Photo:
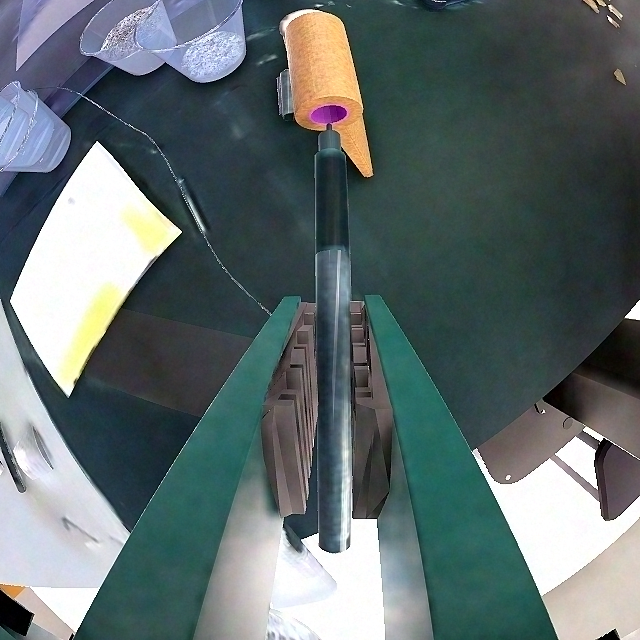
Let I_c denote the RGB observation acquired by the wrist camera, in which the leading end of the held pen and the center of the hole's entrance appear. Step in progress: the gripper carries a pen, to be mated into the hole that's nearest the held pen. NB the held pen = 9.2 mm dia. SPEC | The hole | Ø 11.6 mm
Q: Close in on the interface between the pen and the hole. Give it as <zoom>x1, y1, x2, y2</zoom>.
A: <zoom>250, 80, 390, 220</zoom>
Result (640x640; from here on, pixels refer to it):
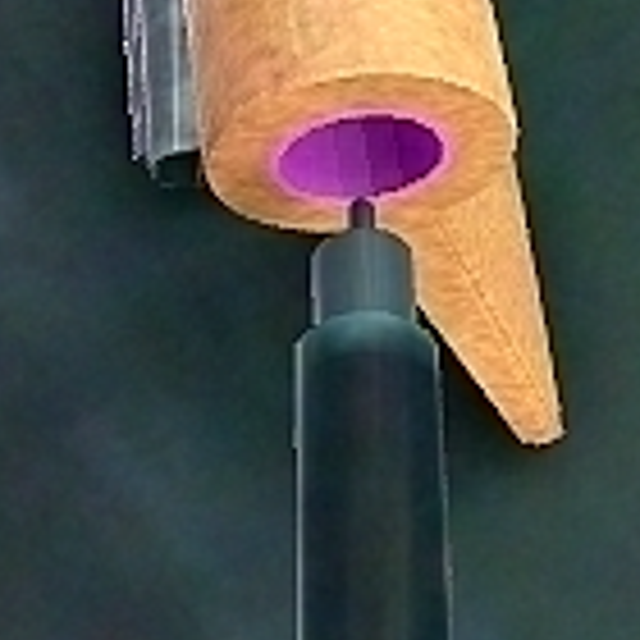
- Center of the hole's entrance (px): (362, 158)
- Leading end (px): (361, 200)
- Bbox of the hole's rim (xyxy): [280, 115, 444, 198]
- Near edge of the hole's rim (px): (355, 116)
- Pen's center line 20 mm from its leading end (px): (368, 429)
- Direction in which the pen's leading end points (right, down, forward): [-0.01, -0.99, 0.12]
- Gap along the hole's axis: 3.6 mm
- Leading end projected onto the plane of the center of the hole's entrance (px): (354, 159)

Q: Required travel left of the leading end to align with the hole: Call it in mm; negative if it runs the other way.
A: -0.5

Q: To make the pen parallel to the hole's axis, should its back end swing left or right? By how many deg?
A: 4.8° right

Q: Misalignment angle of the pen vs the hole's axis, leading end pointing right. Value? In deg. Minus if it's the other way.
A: 4.8

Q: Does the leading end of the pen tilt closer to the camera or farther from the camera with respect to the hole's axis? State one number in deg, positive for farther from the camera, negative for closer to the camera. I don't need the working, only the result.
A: 12.5

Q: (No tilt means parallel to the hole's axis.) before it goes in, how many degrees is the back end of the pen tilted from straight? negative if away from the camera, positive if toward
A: +12.5°
